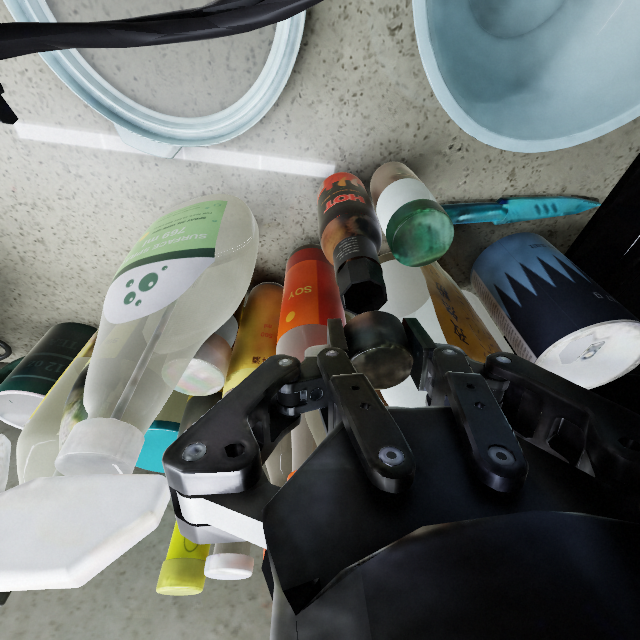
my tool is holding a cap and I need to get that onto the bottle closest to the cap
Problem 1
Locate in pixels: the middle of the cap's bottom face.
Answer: (372, 334)

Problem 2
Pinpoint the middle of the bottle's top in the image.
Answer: (364, 298)

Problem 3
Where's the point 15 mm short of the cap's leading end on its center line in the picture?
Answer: (376, 355)

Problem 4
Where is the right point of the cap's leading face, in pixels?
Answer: (403, 328)

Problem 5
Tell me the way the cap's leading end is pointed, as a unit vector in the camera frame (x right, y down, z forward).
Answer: [-0.02, -0.65, 0.76]

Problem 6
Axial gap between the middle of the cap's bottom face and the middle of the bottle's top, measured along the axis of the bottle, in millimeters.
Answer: 23 mm

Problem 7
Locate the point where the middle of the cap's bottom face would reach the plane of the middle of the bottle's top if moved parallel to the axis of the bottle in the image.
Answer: (366, 306)

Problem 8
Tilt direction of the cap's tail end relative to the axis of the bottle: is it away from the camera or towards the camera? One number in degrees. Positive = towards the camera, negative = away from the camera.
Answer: 2

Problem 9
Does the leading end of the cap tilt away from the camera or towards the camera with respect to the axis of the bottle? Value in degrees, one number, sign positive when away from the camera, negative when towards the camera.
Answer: 2

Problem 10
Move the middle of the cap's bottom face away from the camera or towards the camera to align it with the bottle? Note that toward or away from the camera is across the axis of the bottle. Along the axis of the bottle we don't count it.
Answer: Towards

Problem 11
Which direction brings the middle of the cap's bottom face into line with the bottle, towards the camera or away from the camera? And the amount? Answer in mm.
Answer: 7 mm towards
